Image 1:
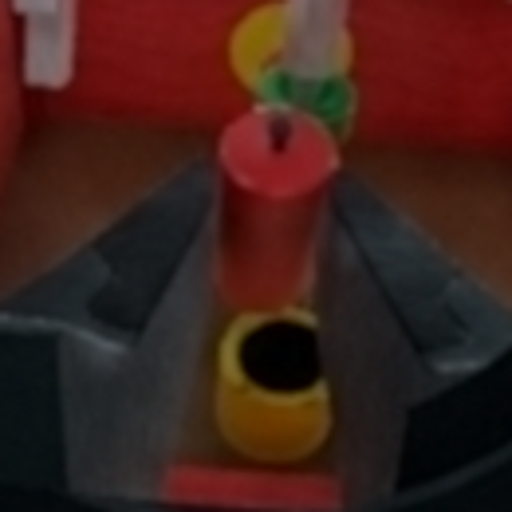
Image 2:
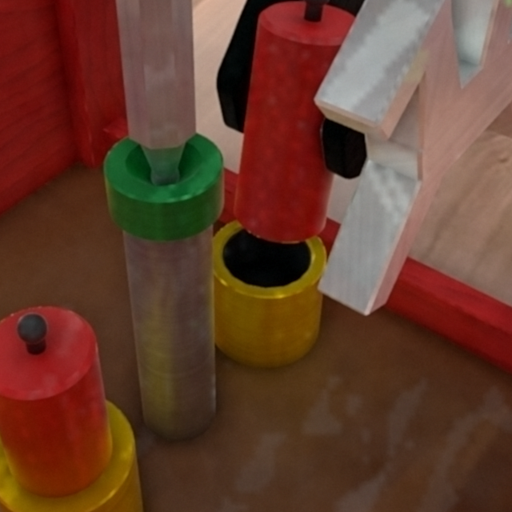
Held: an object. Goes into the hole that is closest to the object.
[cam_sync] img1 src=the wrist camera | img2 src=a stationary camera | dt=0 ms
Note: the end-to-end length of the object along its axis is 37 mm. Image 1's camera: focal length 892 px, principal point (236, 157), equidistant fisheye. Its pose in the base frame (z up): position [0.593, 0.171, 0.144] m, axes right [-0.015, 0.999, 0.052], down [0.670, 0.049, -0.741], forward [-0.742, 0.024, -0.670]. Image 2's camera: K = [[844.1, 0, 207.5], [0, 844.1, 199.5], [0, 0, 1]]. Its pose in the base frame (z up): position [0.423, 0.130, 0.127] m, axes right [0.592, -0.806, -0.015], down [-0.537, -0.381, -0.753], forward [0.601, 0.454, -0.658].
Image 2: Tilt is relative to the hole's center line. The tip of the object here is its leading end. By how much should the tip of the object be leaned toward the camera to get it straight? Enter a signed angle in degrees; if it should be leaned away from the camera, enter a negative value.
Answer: -9°
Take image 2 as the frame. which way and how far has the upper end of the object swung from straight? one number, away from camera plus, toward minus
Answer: +9°
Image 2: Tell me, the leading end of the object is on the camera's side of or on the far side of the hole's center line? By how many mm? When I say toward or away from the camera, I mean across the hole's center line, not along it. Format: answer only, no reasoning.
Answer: camera's side, 6.3 mm
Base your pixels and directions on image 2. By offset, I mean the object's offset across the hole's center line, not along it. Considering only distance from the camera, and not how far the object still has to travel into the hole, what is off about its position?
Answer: It is too close to the camera
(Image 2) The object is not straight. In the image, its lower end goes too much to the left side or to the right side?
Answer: left
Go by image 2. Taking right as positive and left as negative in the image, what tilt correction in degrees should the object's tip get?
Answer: 5°
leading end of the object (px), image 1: (260, 277)
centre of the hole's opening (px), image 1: (283, 354)
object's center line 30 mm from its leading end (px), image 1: (276, 156)
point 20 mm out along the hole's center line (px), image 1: (295, 274)
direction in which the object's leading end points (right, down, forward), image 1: [-0.04, 0.61, 0.79]
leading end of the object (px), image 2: (278, 218)
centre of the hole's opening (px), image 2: (267, 253)
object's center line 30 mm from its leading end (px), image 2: (309, 33)
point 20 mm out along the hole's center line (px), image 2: (271, 160)
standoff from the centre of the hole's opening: 13.8 mm
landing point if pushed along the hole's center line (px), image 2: (275, 280)
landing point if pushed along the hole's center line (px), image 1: (254, 331)
